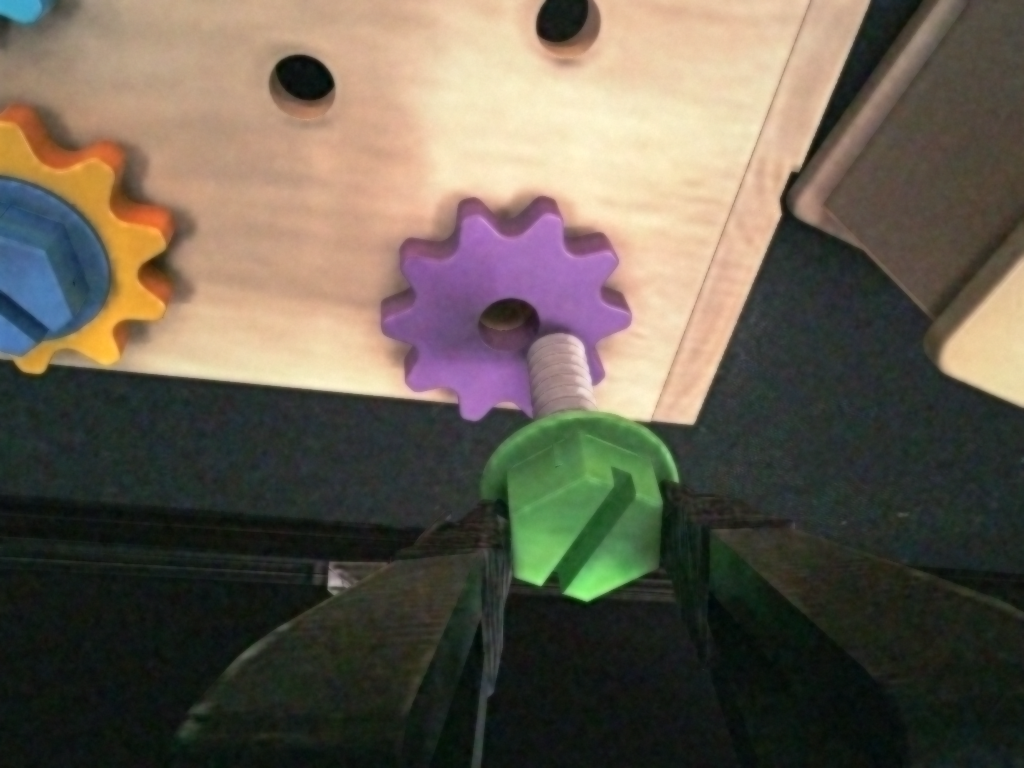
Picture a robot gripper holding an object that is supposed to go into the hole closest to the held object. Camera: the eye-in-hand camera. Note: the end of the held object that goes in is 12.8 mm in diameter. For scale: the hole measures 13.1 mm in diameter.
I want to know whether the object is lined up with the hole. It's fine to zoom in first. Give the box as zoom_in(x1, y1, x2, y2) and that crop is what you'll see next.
zoom_in(440, 230, 710, 500)
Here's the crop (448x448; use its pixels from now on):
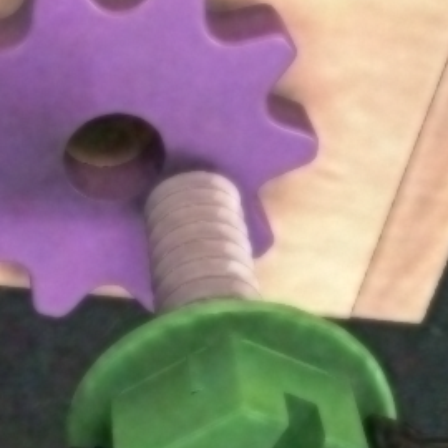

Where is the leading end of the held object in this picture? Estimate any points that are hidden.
[196, 201]

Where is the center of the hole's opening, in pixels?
[114, 158]

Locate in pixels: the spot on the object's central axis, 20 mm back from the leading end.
[211, 288]

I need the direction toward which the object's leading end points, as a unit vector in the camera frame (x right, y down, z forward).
[-0.04, -0.55, 0.84]

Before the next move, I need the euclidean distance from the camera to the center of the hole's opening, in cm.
18.5 cm

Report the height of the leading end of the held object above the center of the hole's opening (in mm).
2

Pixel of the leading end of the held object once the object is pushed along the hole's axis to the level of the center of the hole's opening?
[193, 191]

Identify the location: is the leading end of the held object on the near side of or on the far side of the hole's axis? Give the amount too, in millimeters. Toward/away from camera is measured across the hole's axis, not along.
8 mm to the far side

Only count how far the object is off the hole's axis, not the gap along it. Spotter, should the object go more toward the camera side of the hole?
Yes

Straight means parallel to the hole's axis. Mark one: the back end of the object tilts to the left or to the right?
left

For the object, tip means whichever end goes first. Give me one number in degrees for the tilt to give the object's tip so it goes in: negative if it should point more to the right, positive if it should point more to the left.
+4°

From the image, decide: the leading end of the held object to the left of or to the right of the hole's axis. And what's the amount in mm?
9 mm right

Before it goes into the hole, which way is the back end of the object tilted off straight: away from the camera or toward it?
The back end is tilted 4° toward the camera.

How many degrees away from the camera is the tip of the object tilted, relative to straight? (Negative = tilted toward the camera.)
4°
